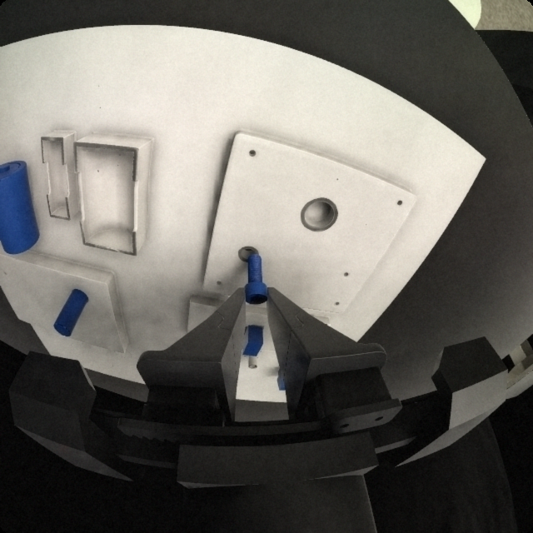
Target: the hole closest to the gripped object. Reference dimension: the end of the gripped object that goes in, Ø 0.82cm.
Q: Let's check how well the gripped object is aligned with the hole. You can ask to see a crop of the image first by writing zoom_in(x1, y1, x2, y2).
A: zoom_in(200, 230, 300, 330)
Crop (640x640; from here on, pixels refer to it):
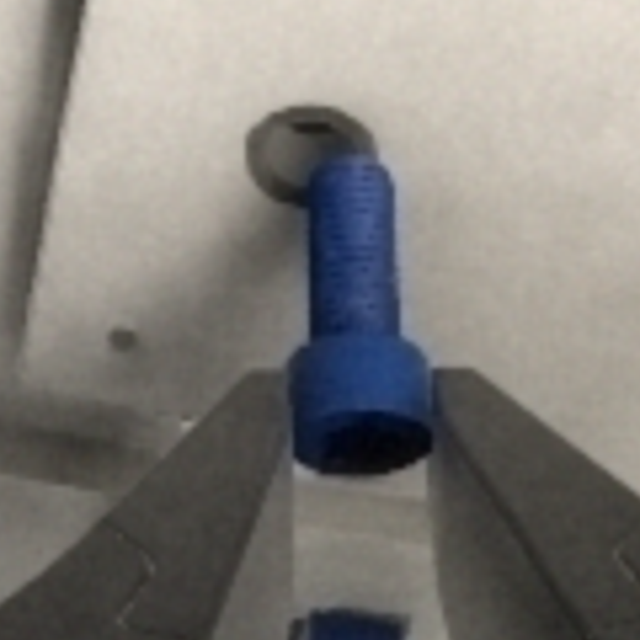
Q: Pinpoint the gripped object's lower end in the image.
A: [350, 181]
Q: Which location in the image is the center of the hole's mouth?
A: [312, 158]
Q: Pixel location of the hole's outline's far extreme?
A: [311, 194]
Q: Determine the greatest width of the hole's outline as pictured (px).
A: 91 px
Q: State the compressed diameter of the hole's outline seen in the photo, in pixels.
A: 72 px
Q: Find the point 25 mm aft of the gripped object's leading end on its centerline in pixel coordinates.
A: [359, 414]
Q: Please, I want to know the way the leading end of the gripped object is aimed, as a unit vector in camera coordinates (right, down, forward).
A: [-0.06, -0.82, 0.57]
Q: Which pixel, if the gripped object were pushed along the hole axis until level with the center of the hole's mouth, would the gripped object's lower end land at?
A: [350, 158]
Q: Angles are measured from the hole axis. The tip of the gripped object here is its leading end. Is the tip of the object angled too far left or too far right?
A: Too far left
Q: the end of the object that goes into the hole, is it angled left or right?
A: left
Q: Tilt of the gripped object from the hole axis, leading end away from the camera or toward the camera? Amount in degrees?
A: toward, 15 deg
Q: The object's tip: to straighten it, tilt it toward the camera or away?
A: Away, by 15°.
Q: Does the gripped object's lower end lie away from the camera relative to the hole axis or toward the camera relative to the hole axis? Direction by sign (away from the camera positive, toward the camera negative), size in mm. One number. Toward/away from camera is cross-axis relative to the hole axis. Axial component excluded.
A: 0.0
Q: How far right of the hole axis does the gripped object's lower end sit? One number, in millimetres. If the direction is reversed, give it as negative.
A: +3.7
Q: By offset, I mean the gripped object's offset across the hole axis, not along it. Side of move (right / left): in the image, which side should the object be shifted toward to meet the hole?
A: Left
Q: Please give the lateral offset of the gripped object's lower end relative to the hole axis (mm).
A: 3.7 mm
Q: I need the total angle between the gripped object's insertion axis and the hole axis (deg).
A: 15 deg
